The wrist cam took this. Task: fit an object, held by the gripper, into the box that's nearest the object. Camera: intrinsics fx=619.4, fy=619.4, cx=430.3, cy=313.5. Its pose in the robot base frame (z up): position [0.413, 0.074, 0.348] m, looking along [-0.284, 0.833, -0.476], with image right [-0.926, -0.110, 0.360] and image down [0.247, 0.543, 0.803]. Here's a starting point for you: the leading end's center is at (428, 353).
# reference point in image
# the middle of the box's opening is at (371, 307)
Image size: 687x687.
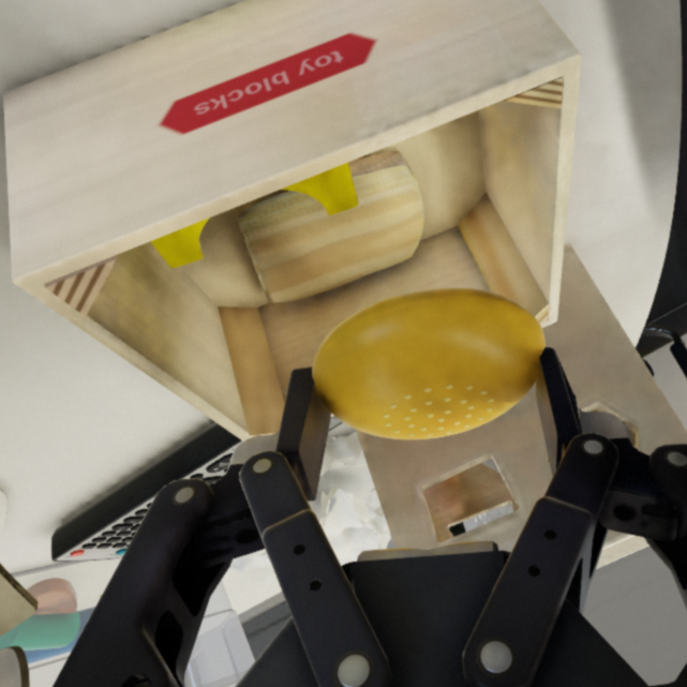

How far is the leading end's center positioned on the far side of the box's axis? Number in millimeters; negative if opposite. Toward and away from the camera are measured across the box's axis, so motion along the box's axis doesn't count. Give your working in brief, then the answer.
Leading end at (428, 353), box at (371, 307)
Gap along the axis ≈ 16.2 mm
Pushed straight in, it lands at (410, 312)
Its miss has a component of 18.5 px away from the camera
Scale that way ≈ 1.59 px/mm
Offset = 18.5 / 1.59 = 11.6 mm
=> 11.6

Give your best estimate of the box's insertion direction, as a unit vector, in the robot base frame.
[0.00, 0.00, -1.00]

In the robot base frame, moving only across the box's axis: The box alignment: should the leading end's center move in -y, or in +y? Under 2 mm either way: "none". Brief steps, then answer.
Move right ≈ -10.8 mm, along [-0.97, -0.26, 0.00]
Move away from the camera ≈ -11.6 mm, along [-0.26, 0.97, 0.00]
y: -10.8 × -0.26 + -11.6 × 0.97 = -8.4 mm
=> -y

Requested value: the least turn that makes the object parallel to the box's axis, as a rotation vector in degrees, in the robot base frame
[-3, -12, 0]

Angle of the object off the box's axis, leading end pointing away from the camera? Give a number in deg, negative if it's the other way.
6

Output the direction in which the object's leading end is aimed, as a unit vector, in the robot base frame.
[-0.21, 0.04, -0.98]

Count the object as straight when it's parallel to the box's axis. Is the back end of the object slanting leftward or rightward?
It slants leftward.

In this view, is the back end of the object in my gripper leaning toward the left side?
Yes

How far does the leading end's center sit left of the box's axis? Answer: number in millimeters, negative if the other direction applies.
-10.8
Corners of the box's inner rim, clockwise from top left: (40, 284), (564, 75), (549, 320), (260, 442)
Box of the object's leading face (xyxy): [314, 284, 537, 405]
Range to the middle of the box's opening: 19.1 cm
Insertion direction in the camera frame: [-0.36, -0.80, 0.48]
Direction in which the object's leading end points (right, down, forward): [-0.16, -0.81, 0.56]
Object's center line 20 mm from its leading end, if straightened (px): (452, 409)
